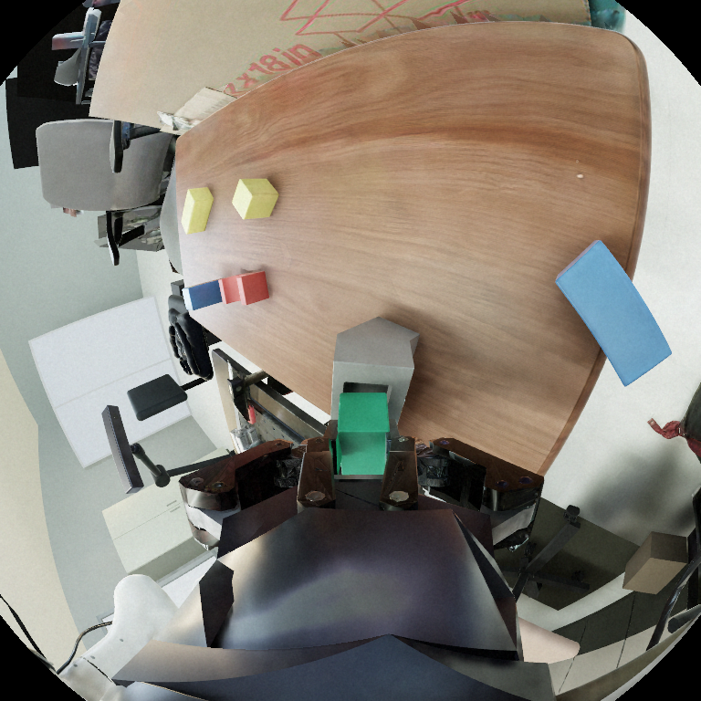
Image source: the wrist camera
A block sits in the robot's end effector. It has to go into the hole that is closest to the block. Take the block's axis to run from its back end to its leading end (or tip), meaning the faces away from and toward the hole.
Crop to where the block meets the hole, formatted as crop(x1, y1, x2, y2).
crop(330, 330, 470, 470)
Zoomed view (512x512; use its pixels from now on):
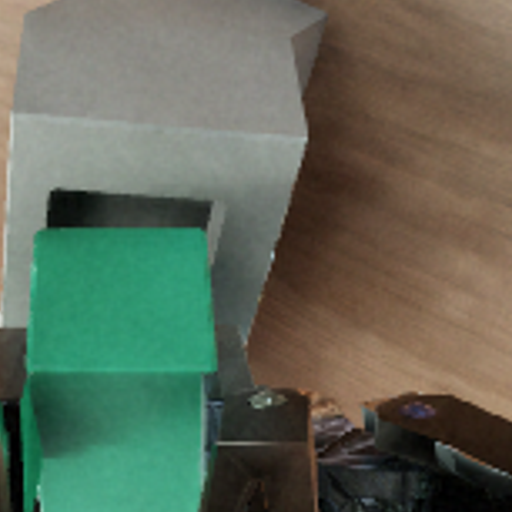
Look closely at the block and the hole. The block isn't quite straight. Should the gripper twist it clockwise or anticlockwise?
clockwise
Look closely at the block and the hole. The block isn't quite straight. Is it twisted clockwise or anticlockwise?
anticlockwise
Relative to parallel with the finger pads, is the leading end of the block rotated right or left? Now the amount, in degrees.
0°
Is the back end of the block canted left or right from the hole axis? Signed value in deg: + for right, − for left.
1
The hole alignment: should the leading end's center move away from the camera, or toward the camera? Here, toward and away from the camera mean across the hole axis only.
Toward
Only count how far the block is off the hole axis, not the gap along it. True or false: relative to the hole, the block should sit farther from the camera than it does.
False
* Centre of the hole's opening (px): (119, 311)
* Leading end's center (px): (119, 335)
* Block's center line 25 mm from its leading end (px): (119, 453)
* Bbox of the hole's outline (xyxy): [29, 187, 228, 409]
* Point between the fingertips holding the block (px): (120, 380)
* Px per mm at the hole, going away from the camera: 3.4
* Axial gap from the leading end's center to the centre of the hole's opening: 4.2 mm
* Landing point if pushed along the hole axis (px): (120, 318)
